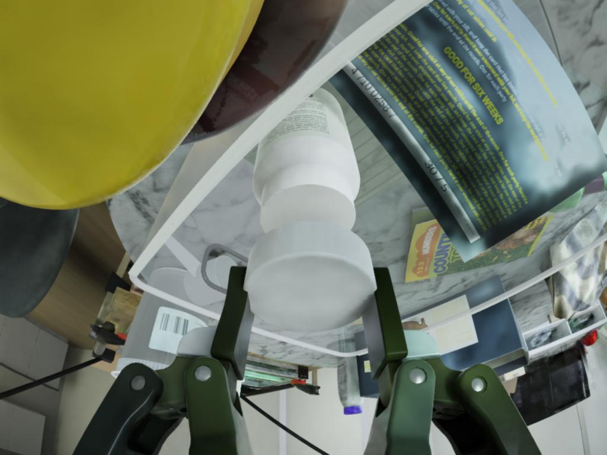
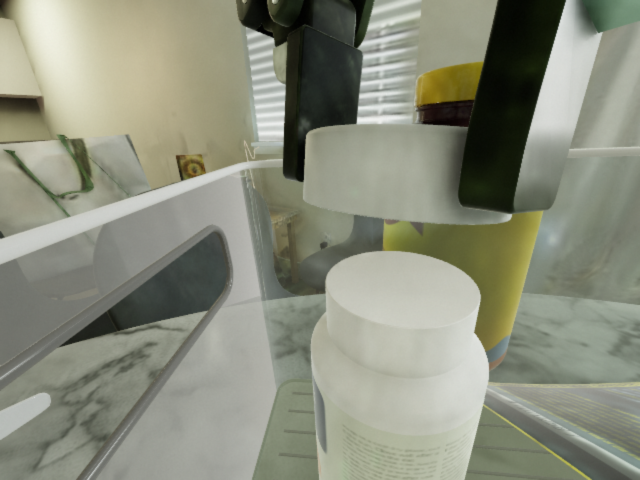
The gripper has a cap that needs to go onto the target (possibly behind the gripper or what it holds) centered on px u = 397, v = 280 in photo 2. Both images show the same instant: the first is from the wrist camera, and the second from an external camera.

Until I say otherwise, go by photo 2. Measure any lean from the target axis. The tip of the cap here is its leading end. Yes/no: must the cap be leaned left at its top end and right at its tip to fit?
yes

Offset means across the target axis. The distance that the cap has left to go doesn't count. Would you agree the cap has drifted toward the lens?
Yes

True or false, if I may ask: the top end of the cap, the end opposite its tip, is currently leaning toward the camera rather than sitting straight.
False

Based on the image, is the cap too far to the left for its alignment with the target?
Yes

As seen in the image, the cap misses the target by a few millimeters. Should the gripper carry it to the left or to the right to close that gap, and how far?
To the right, 1.2 mm
